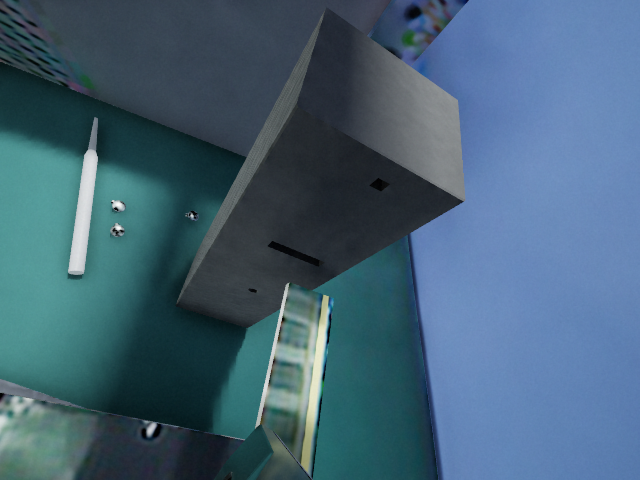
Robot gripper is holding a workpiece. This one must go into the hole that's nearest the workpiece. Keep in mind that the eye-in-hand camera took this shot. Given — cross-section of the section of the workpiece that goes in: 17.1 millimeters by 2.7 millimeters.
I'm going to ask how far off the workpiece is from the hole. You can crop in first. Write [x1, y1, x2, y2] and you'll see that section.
[150, 140, 490, 480]
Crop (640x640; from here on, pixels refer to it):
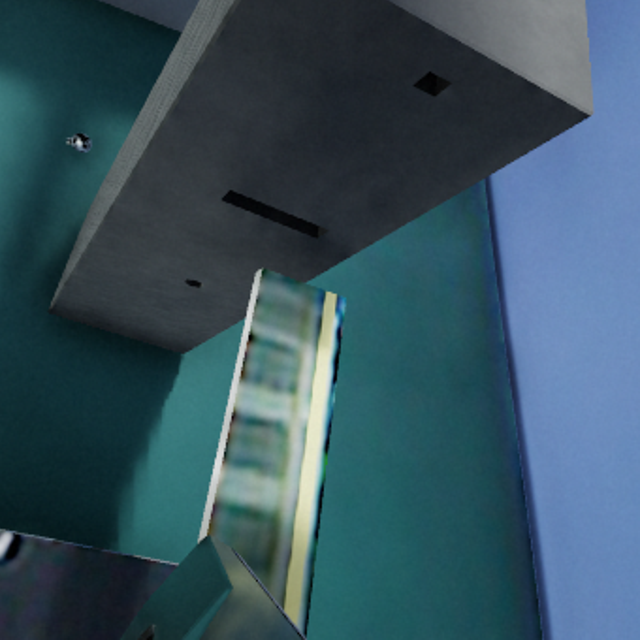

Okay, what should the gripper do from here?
Tilt the workpiece's tail end 3° further from the camera, pivoting on its leading end. Shift the workpiece 7 mm to the left and 8 mm nearer to the camera. Then push it straight in.
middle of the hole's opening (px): (275, 215)
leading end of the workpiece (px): (301, 285)
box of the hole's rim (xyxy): [220, 189, 329, 238]
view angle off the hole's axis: 62°
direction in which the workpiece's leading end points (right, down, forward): [0.13, -0.82, 0.56]
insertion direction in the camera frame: [0.16, -0.84, 0.51]
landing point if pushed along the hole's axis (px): (309, 243)
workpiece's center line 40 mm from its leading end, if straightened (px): (253, 540)
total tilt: 4°
